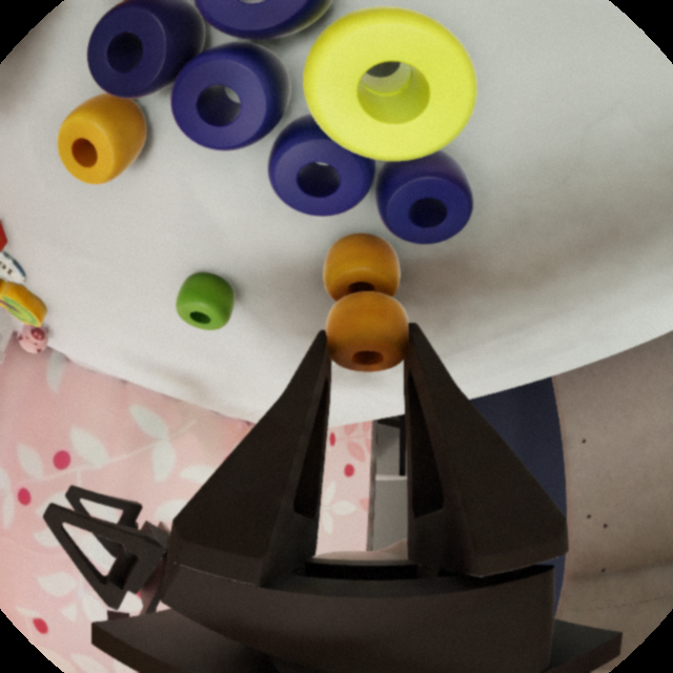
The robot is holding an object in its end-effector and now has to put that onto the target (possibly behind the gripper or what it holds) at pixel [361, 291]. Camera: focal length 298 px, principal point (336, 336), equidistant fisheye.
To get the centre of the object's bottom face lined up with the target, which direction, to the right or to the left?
Left

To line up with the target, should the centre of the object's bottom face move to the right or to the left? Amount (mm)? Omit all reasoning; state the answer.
Left, 2.3 mm

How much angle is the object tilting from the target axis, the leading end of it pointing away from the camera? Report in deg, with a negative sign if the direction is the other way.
1

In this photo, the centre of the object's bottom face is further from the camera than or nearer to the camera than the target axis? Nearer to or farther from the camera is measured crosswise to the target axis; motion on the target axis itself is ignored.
Further

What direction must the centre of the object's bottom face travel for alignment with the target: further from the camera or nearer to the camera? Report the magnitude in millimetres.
Nearer, 3.5 mm
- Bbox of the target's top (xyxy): [326, 267, 396, 310]
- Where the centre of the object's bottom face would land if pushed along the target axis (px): (367, 297)
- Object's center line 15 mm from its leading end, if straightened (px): (367, 349)
